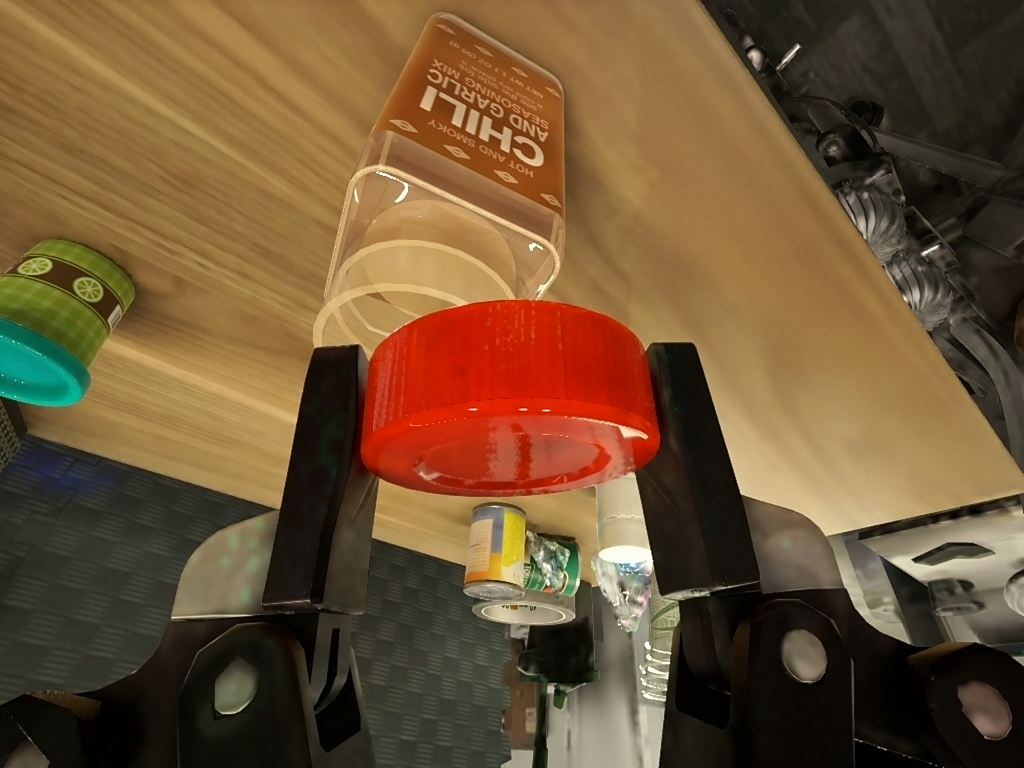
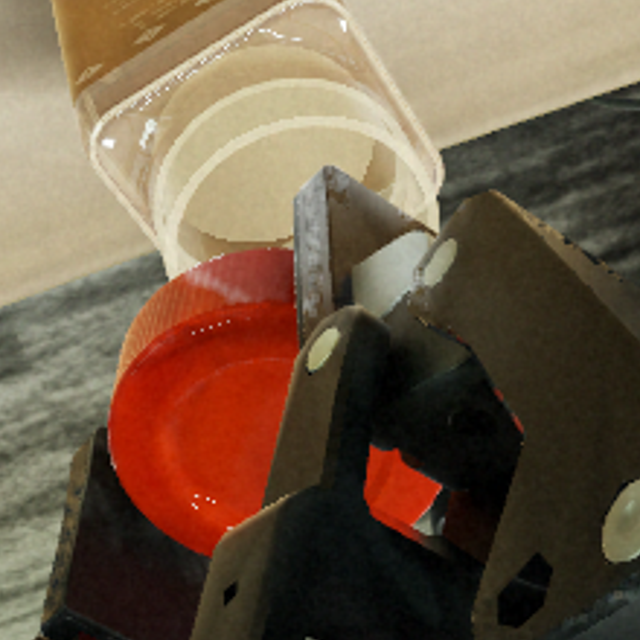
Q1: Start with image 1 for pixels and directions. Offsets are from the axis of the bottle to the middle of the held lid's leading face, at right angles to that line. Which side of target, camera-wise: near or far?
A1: Near.

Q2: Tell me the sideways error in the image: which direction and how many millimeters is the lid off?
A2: Right, 16 mm

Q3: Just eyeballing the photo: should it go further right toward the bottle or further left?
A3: It should go further left.

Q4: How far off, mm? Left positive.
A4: -16 mm

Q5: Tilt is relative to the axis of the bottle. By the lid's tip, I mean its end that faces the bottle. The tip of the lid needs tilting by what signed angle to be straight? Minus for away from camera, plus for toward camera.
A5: -10.9°

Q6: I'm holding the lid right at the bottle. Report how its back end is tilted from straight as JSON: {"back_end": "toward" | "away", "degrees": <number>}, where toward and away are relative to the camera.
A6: {"back_end": "away", "degrees": 10.9}

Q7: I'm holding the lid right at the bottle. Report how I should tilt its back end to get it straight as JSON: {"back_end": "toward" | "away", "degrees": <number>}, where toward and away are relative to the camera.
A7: {"back_end": "toward", "degrees": 10.9}

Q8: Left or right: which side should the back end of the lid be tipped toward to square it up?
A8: Left

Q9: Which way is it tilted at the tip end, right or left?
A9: left
